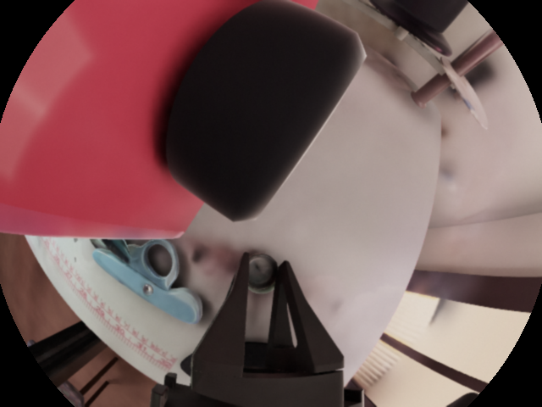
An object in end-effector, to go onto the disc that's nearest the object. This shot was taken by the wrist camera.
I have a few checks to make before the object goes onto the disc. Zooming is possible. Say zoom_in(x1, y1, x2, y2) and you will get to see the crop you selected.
zoom_in(220, 210, 320, 310)
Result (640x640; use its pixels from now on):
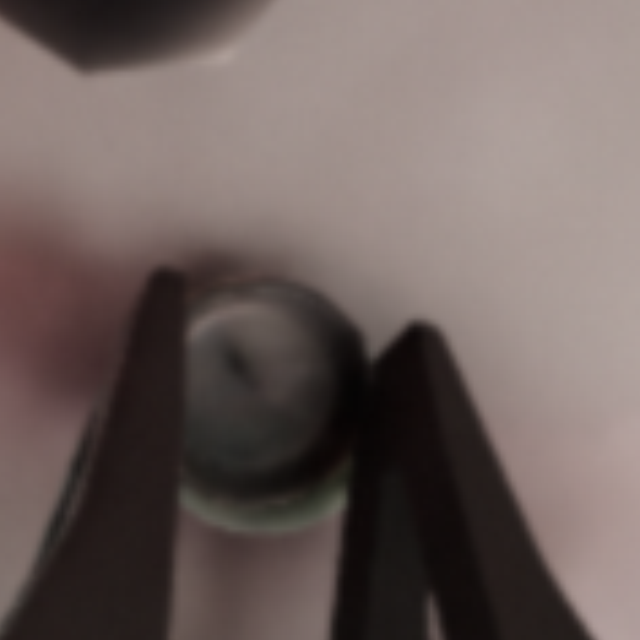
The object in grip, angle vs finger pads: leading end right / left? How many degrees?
Unclear from this view: somewhere between 15° left and 34° right. A closer look or another angle would help.
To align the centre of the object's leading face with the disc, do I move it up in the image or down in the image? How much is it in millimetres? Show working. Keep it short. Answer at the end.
Leading end at [253, 389], disc at [267, 416]
Gap along the axis ≈ 3.7 mm
Pushed straight on, it lands at [250, 383]
Its miss has a component of 33.0 px up in the image
Scale that way ≈ 8.27 px/mm
Offset = 33.0 / 8.27 = 4.0 mm
Answer: Down, 4.0 mm
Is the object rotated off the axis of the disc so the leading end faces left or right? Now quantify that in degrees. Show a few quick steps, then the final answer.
Leading end at [253, 389]
10 mm back along its center line: [272, 411]
If it were straight, that would be at [263, 405]
The difference has a component of 8.8 px right
At about 9.43 px/mm, that's 8.8 / 9.43 = 0.9 mm
Its tail end leans asin(0.9 / 10) = 5° that way, so its leading end points left
Answer: Left, 5°
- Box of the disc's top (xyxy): [142, 293, 390, 534]
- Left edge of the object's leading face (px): [135, 392]
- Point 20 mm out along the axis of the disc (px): [290, 454]
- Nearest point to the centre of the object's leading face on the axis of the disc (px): [271, 422]
